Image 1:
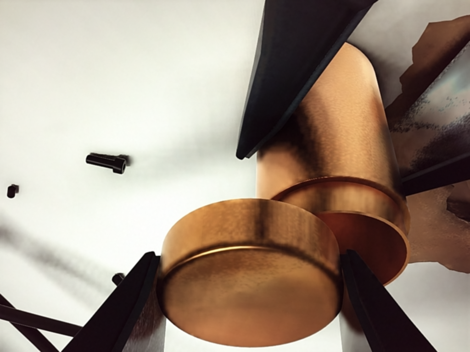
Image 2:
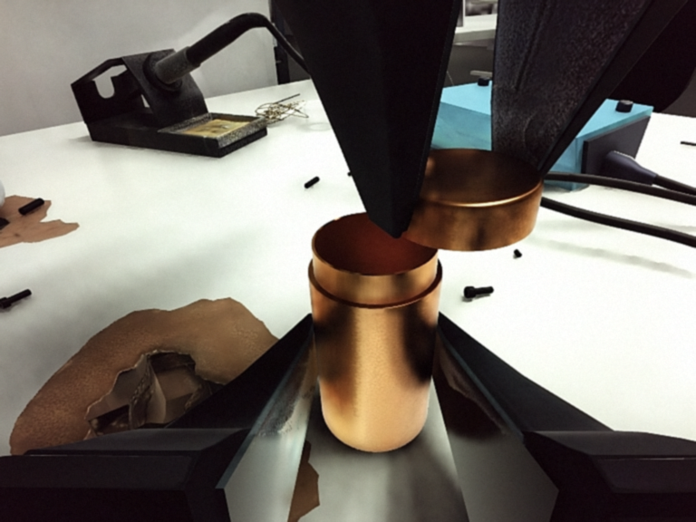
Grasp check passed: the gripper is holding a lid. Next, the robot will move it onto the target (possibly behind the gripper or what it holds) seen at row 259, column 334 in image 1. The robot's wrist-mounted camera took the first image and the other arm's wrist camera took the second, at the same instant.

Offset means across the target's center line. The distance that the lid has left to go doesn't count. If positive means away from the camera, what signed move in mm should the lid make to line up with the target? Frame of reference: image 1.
+10 mm

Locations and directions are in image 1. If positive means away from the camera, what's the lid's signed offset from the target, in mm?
-10 mm

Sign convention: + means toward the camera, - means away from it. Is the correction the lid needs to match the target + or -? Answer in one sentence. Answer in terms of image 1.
The correction is -.

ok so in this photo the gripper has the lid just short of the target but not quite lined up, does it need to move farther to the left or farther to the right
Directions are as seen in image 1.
farther to the right

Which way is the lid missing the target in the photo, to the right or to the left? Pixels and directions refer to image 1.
It's missing it to the left.
